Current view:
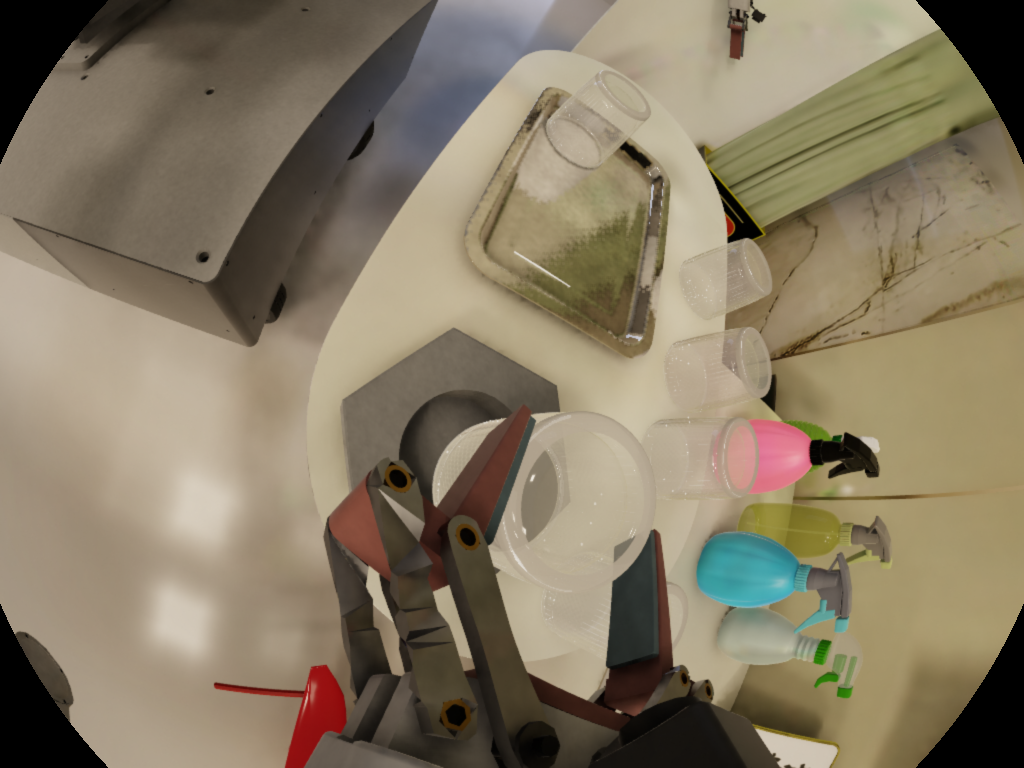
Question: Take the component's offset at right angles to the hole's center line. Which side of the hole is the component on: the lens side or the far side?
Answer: the far side
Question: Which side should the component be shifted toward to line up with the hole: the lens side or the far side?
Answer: the lens side
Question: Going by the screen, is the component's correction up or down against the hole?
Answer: The correction is up on the screen.
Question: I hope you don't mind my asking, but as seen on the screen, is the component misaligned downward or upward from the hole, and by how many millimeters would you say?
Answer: Downward, 14.7 mm
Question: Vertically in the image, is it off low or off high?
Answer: Low
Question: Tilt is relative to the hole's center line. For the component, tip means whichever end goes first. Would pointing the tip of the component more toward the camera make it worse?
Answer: No
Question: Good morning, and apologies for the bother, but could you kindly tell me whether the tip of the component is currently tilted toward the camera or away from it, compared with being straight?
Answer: Away
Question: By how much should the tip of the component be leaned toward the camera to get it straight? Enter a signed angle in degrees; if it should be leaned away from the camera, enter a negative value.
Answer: 6°
